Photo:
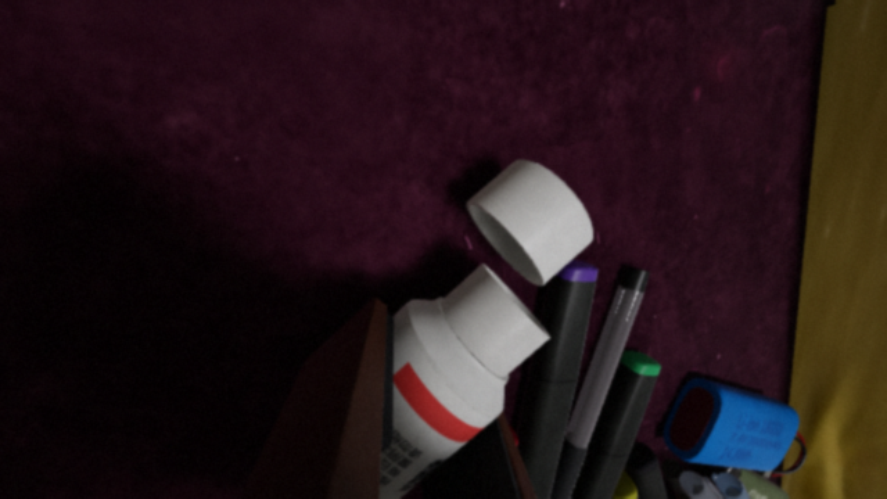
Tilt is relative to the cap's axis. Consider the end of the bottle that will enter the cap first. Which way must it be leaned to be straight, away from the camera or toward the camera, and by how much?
Away from the camera, 10°
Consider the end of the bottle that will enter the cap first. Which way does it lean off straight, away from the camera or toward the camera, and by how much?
Toward the camera, 10°
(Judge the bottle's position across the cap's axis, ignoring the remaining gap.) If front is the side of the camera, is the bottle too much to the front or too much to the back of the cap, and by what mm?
Too much to the front, 3.5 mm.
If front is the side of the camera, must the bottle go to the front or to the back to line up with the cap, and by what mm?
To the back, 3.5 mm.
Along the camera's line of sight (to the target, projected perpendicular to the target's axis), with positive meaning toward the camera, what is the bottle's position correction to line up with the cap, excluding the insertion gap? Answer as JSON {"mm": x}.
{"mm": -3.5}
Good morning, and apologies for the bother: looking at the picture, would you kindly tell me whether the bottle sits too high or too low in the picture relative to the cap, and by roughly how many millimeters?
Too low, by 12.9 mm
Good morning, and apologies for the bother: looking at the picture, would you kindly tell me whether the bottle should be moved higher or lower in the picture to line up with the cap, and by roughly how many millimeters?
Higher, by 12.9 mm
